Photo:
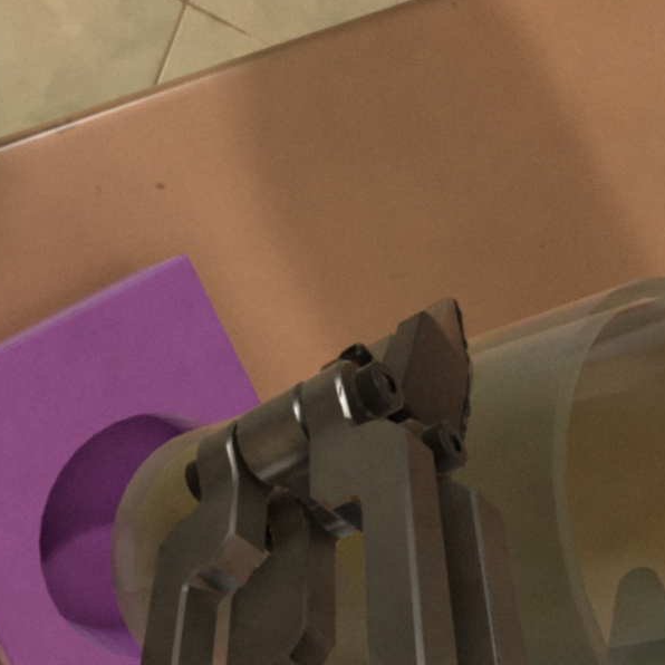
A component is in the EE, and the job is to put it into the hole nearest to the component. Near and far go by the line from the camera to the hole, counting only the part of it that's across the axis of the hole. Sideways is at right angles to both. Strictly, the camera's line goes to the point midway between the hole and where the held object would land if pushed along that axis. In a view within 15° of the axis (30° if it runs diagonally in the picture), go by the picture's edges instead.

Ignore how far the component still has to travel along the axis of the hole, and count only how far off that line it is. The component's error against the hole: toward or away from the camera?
Away
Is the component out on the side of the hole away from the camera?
Yes
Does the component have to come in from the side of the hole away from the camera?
Yes
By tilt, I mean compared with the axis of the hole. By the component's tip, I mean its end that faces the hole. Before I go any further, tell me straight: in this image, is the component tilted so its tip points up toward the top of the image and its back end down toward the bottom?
No
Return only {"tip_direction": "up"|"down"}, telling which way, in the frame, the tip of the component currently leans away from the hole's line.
{"tip_direction": "down"}
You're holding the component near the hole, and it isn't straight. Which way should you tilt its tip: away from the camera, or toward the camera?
away
